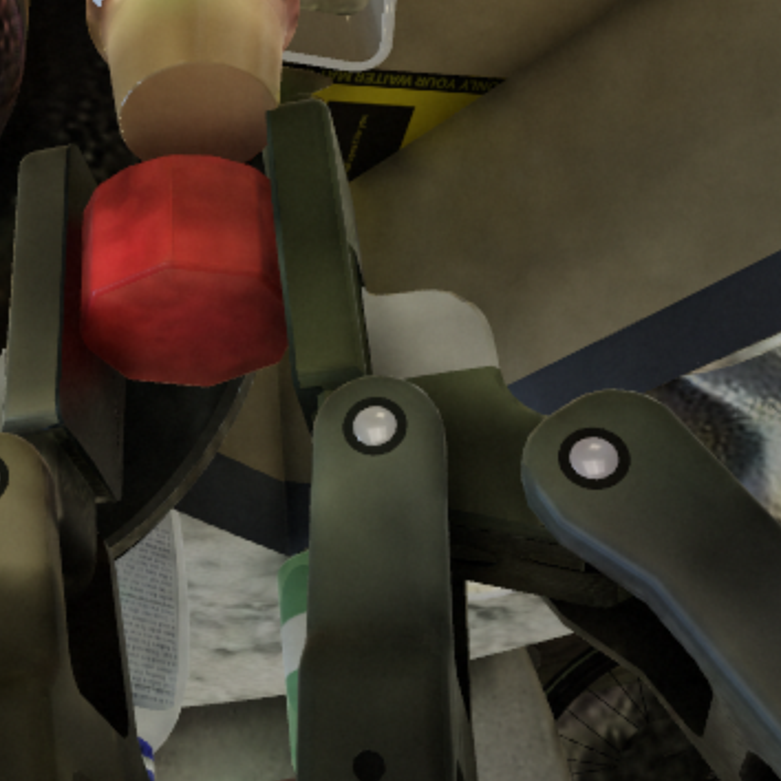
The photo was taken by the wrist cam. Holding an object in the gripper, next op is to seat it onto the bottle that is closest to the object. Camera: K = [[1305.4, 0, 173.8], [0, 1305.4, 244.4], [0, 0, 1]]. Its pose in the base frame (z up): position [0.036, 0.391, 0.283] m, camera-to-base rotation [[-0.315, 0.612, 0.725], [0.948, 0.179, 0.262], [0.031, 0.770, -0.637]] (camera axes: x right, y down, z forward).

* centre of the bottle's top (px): (198, 121)
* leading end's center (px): (187, 223)
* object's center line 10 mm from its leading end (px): (189, 295)
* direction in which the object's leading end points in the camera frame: [-0.02, -0.81, 0.59]
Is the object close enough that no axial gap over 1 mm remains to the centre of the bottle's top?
no
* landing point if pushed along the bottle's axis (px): (185, 178)
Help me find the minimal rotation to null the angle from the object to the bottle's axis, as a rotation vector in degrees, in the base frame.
[0, -3, 0]
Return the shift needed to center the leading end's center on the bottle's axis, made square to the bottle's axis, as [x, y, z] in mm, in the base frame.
[-9.4, -1.7, 0.0]
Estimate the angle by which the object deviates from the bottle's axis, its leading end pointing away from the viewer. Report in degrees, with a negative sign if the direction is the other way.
-3
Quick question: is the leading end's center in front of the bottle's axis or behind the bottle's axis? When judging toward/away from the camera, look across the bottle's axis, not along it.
behind
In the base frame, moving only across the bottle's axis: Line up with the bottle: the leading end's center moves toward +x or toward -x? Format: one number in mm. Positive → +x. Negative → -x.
-9.4
